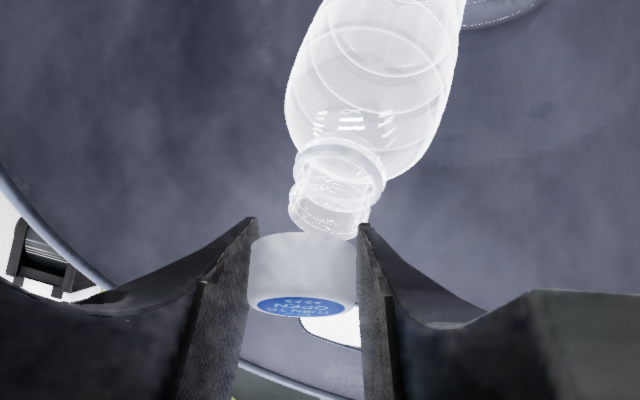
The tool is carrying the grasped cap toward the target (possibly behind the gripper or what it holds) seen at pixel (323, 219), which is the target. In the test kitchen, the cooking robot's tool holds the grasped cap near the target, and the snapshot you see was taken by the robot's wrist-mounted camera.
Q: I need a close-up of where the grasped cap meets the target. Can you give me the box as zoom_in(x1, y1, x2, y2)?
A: zoom_in(190, 110, 450, 370)
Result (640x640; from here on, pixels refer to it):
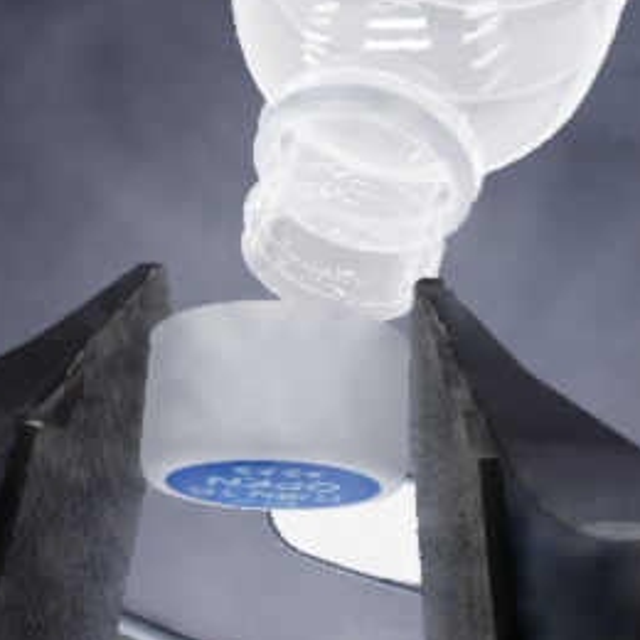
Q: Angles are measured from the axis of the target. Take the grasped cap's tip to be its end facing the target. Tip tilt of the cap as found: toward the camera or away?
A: As found, the tip is tilted 9° toward the camera.
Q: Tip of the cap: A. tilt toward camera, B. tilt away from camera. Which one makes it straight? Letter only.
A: B
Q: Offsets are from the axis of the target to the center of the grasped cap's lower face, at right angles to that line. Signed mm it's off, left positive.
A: 2.8 mm
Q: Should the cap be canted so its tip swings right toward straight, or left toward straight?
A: Right
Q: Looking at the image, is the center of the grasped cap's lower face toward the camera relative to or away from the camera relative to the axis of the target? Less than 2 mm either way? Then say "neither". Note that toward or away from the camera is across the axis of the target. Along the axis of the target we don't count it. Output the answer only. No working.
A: Toward
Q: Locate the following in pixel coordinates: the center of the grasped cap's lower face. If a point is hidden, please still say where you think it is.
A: [279, 348]
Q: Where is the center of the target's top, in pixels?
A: [329, 270]
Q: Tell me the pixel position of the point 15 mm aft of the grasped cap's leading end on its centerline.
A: [273, 473]
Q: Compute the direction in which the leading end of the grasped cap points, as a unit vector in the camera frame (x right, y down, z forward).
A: [0.03, -0.90, 0.44]
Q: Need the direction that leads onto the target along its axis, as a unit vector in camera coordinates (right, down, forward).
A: [0.27, -0.77, 0.58]
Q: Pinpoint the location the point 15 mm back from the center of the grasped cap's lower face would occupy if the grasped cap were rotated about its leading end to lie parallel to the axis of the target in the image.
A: [240, 460]
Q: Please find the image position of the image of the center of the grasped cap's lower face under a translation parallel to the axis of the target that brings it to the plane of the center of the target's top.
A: [316, 242]
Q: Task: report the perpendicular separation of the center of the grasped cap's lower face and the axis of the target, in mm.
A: 5.8 mm
